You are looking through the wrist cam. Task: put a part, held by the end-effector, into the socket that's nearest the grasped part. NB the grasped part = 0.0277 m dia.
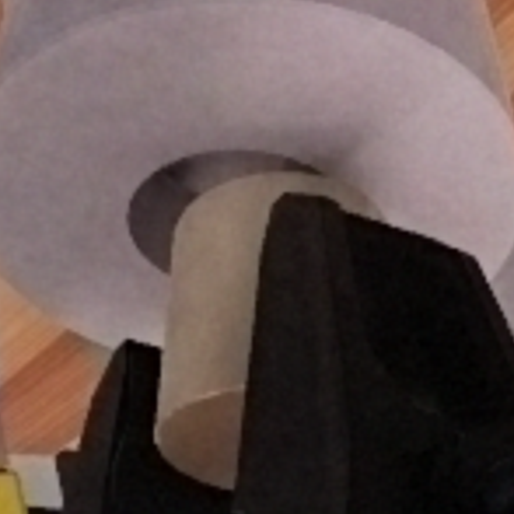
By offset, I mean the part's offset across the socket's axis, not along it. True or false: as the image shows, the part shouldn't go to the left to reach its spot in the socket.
False
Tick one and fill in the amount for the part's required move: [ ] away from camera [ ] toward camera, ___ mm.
Away from camera, 2.4 mm
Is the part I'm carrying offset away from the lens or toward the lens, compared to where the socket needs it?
It's offset toward the lens.
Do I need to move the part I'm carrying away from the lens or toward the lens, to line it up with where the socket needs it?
I need to move it away from the lens.
